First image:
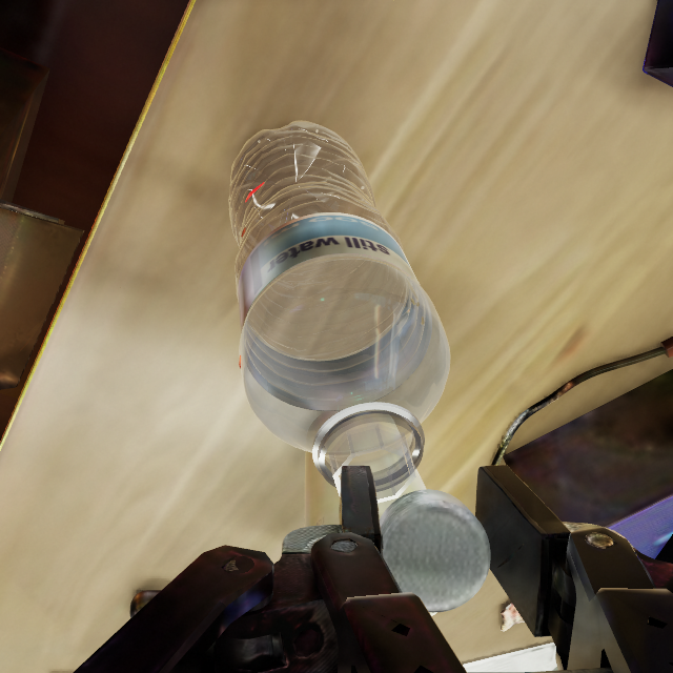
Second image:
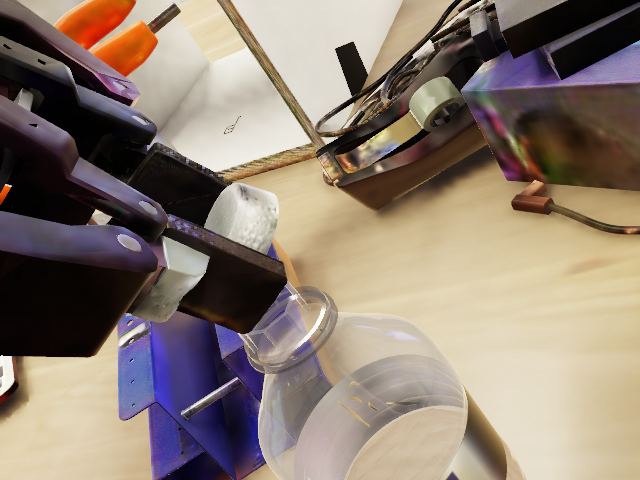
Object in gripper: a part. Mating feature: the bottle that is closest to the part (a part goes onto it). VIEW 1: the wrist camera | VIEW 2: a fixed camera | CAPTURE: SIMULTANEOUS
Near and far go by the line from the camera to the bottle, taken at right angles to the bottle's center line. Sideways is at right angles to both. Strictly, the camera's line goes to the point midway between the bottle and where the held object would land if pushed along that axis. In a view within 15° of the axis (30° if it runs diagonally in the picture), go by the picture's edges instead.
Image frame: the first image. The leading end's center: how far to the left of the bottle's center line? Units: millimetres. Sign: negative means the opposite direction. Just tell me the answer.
-7.8

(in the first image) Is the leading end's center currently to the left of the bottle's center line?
No

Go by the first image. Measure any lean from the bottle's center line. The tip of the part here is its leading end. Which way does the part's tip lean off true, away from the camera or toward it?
Away

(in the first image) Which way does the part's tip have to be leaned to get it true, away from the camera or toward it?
Toward

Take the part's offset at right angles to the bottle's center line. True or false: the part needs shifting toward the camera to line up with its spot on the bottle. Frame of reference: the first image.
True

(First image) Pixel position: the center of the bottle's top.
(375, 476)

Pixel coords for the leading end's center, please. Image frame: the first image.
(426, 542)

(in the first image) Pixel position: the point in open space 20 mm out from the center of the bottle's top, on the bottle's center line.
(391, 542)

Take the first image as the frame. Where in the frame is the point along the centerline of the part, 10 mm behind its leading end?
(436, 560)

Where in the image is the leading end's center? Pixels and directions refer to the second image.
(255, 237)

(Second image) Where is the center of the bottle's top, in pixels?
(263, 307)

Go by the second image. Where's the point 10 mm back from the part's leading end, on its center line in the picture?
(223, 225)

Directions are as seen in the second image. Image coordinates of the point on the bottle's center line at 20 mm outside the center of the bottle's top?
(223, 258)

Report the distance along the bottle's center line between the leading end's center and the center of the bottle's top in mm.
14.8 mm

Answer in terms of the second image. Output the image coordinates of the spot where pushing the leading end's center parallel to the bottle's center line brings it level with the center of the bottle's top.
(283, 272)

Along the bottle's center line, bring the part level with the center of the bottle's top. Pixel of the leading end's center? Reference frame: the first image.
(412, 495)
